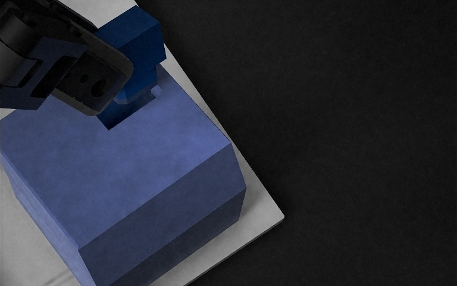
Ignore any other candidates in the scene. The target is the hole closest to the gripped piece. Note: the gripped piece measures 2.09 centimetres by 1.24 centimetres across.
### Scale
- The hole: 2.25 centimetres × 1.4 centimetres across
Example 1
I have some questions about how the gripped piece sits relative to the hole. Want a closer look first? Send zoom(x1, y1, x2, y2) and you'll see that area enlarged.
zoom(50, 10, 250, 210)
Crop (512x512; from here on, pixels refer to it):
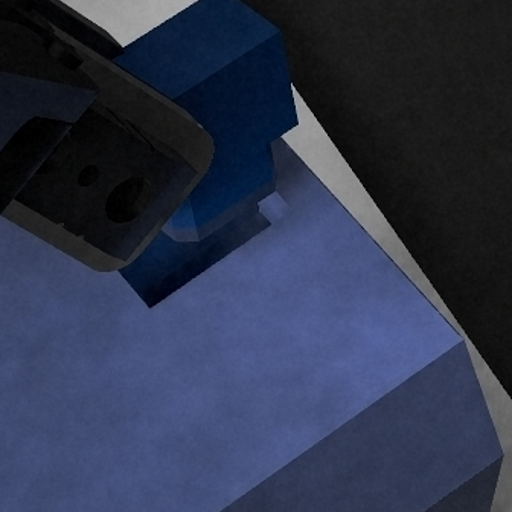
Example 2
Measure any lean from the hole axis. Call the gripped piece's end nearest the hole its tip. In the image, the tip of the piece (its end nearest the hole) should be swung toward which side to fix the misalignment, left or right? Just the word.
right
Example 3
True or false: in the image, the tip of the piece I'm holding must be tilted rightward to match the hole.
True
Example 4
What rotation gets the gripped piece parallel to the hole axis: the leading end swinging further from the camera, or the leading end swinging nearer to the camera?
further
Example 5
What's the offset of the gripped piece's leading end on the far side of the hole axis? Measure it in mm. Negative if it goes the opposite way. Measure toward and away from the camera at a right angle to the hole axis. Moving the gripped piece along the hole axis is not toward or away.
-1.7
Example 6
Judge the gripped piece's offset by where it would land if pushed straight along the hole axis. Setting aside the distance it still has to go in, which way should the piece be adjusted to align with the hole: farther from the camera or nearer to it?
Farther
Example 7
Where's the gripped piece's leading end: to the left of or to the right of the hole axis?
right
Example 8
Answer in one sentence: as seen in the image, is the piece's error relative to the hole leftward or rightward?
Its error is rightward.
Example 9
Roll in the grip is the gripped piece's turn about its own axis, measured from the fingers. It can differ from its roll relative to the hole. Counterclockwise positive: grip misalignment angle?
+7°
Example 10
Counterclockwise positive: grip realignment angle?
-7°
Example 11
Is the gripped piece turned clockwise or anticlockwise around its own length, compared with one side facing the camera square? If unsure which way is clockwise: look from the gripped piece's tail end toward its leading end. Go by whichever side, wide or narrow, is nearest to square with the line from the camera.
anticlockwise
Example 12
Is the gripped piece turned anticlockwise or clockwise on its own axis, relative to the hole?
anticlockwise
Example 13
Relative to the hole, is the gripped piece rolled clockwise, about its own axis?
no
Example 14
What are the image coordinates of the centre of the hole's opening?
(192, 225)
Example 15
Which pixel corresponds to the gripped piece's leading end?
(217, 201)
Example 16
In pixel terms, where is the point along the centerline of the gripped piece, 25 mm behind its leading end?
(185, 55)
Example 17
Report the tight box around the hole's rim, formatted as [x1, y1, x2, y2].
[92, 144, 292, 308]
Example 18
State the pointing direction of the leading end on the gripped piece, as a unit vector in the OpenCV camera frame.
[0.12, 0.70, 0.70]
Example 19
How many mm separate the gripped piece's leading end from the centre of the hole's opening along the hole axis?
4.9 mm
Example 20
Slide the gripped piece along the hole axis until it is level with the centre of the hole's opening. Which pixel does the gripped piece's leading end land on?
(226, 223)
